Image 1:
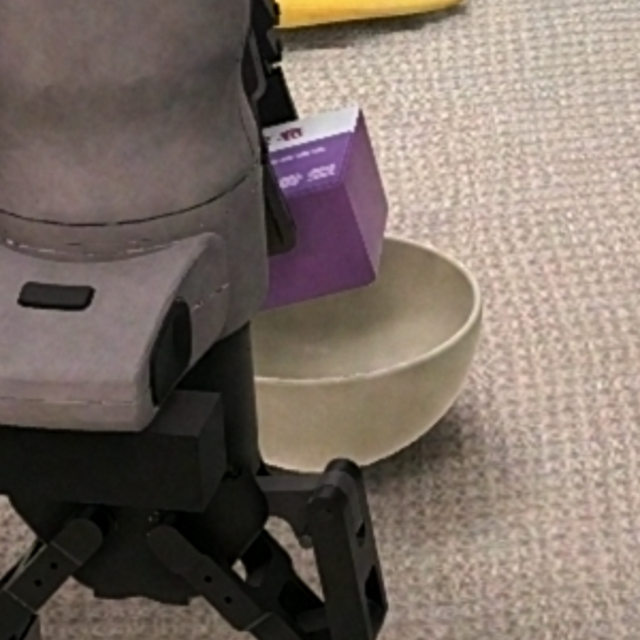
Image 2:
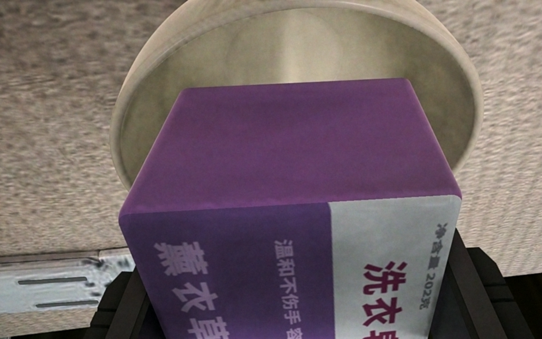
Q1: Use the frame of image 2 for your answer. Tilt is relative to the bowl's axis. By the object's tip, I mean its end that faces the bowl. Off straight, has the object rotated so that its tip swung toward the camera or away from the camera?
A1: Away from the camera
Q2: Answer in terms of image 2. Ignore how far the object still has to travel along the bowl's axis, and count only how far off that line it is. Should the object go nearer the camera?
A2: No
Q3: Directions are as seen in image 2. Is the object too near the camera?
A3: Yes
